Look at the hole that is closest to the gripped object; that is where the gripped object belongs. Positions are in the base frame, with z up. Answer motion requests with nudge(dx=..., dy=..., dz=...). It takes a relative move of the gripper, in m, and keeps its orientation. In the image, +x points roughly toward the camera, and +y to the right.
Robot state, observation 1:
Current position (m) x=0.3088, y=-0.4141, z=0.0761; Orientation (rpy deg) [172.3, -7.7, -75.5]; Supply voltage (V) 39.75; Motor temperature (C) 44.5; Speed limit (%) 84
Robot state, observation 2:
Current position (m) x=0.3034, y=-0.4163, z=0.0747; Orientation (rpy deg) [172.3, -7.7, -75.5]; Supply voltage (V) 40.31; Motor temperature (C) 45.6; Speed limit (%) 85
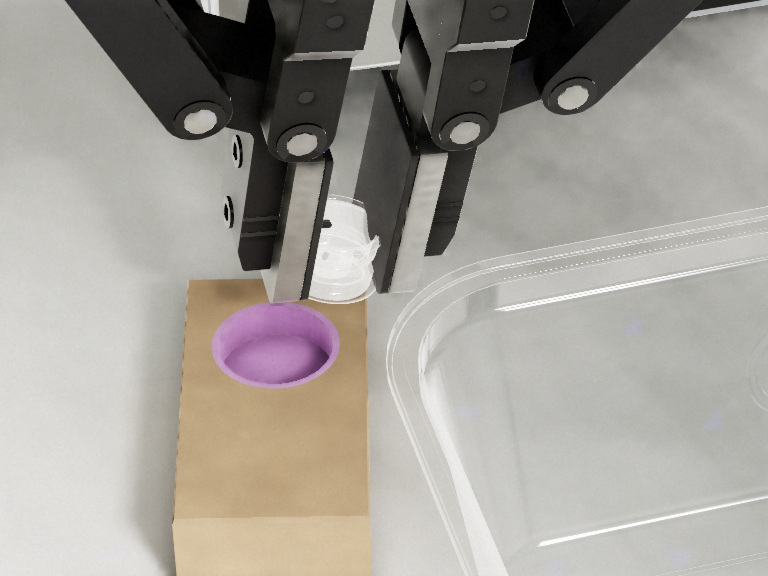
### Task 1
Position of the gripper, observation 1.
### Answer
x=0.3088, y=-0.4141, z=0.0761

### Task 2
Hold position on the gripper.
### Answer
nudge(dx=0.0000, dy=0.0000, dz=0.0000)

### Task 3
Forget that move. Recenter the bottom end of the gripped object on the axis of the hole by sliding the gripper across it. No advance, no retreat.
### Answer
nudge(dx=0.0011, dy=-0.0098, dz=0.0000)

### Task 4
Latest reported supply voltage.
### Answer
40.31 V
